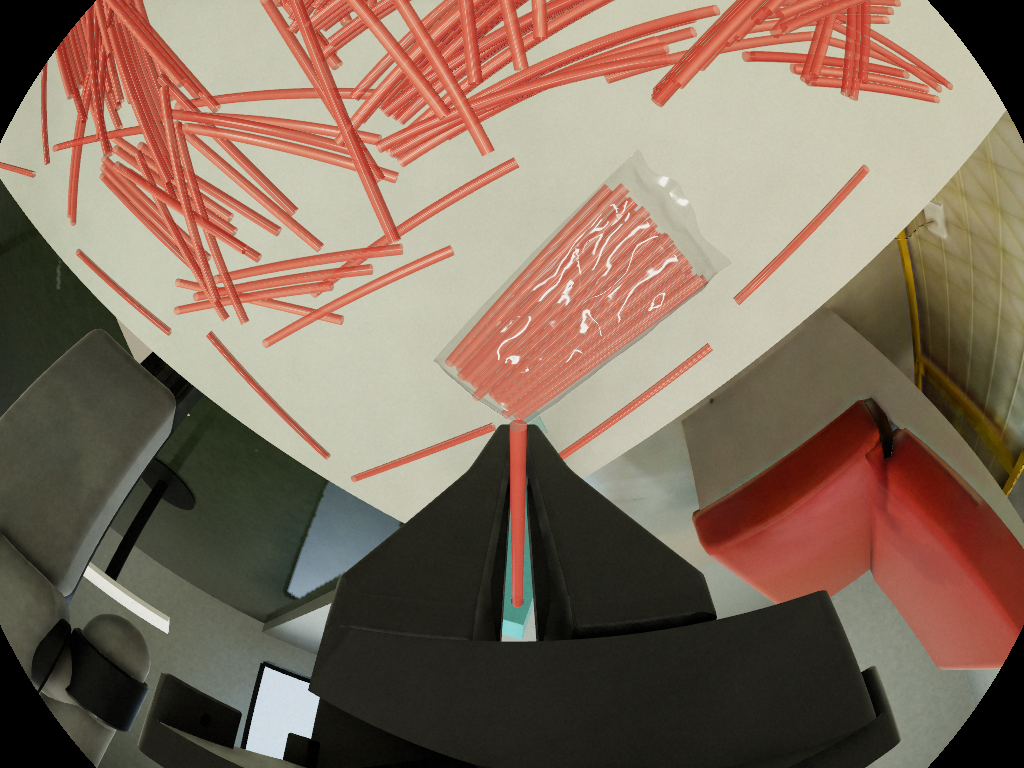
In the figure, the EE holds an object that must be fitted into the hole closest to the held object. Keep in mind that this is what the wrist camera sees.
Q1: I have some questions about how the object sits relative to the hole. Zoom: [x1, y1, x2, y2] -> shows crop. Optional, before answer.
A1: [470, 550, 570, 650]
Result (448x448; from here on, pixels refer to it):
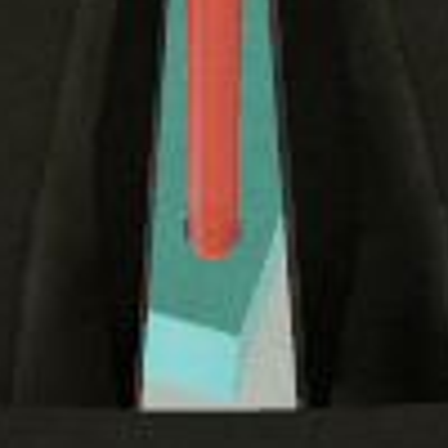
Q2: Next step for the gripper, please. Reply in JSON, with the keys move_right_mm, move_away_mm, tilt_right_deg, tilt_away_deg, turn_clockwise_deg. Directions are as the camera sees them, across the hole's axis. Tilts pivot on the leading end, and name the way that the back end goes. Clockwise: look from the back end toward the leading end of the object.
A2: {"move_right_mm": -0.1, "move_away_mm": 2.4, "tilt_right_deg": 1, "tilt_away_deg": -1, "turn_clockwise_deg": 0}
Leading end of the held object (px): (213, 236)
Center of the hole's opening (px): (212, 229)
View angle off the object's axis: 23°
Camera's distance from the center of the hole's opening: 22.0 cm
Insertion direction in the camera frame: [0.00, 0.81, 0.59]
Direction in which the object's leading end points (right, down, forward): [0.01, 0.82, 0.57]
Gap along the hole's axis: 3.3 mm
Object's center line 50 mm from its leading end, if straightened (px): (220, 45)
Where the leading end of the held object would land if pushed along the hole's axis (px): (212, 246)
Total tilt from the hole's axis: 1°
